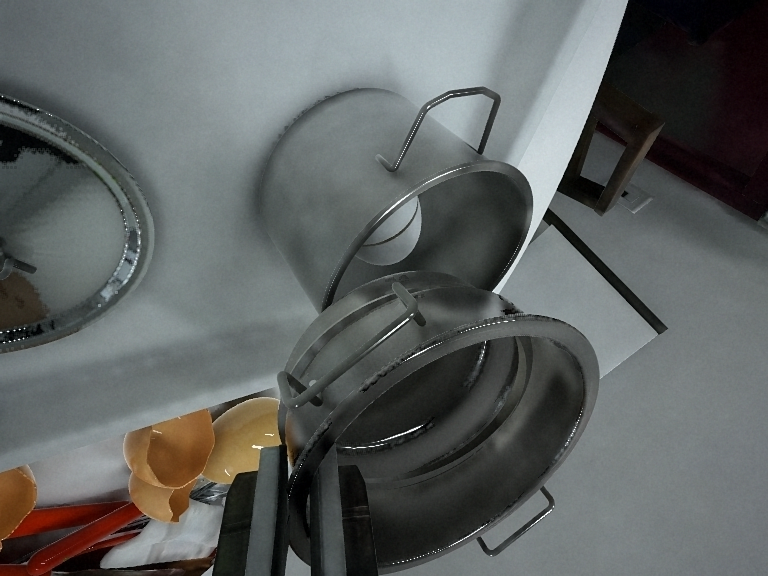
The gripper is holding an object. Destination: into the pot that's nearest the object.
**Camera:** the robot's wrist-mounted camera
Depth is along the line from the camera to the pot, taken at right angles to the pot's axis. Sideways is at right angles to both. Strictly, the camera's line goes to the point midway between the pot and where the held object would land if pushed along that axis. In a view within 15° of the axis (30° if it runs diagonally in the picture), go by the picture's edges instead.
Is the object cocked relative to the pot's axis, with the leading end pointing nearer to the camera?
no
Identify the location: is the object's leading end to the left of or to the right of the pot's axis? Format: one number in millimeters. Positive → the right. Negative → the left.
-33.9
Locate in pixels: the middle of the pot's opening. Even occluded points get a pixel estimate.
(436, 277)
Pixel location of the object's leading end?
(392, 366)
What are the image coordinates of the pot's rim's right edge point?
(529, 203)
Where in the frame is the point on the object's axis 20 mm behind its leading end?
(416, 405)
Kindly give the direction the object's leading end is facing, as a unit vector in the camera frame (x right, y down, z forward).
[-0.39, -0.49, 0.78]
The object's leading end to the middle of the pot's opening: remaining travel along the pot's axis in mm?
16.8 mm
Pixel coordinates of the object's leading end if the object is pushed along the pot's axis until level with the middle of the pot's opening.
(369, 333)
